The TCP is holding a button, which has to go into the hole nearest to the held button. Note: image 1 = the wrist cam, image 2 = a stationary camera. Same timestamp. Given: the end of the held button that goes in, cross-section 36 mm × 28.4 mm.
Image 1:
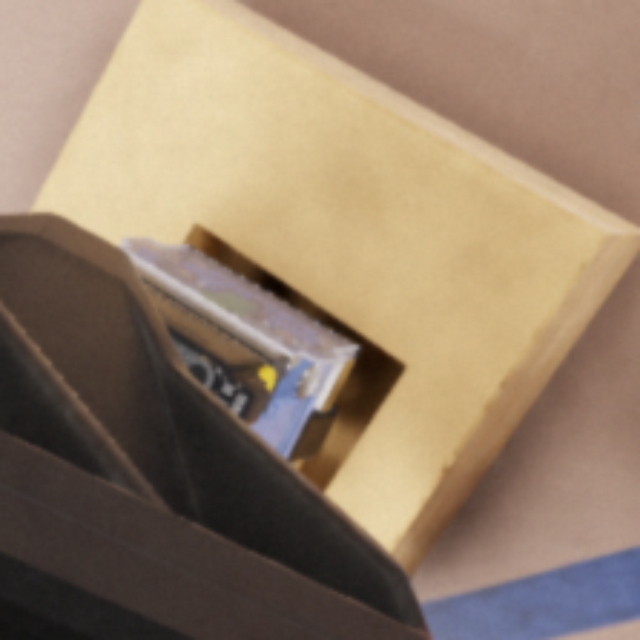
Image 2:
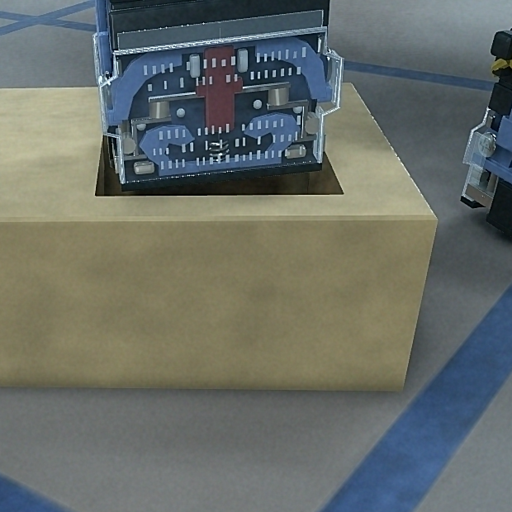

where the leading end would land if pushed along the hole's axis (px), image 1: x=240, y=372

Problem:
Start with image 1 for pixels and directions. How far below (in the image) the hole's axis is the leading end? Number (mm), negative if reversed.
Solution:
0

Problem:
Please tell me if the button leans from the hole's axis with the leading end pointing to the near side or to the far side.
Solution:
near side

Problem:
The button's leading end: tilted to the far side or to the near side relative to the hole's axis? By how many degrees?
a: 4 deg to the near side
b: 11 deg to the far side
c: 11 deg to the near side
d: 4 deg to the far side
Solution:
a
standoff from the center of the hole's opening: 2 mm
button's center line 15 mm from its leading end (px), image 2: x=207, y=59
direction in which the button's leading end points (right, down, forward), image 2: [0.11, 0.80, 0.59]

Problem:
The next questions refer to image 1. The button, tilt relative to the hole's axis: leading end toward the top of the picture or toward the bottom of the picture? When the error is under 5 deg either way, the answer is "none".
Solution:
none

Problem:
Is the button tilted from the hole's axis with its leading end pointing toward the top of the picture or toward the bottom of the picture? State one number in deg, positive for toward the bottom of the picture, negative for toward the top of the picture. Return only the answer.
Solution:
1
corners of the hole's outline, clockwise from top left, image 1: x=195, y=221, x=407, y=365, x=295, y=536, x=102, y=383
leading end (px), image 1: x=234, y=373

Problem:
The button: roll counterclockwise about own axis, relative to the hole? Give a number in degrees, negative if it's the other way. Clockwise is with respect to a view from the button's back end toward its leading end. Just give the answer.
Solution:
5

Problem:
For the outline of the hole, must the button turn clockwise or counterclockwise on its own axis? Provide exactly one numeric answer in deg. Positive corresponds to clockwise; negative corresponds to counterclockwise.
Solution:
5
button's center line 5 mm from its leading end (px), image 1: x=218, y=376
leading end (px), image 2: x=209, y=149
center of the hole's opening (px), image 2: x=212, y=160
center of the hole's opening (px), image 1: x=244, y=375
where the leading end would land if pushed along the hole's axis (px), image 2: x=208, y=160
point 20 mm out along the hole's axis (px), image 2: x=219, y=37
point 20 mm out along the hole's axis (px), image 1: x=186, y=386
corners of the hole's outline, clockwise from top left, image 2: x=103, y=131, x=314, y=128, x=344, y=194, x=94, y=196

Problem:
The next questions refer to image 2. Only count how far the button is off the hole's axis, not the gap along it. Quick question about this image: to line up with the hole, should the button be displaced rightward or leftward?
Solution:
It should be displaced rightward.

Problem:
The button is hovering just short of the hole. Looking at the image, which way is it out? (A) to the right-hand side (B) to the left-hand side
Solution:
B
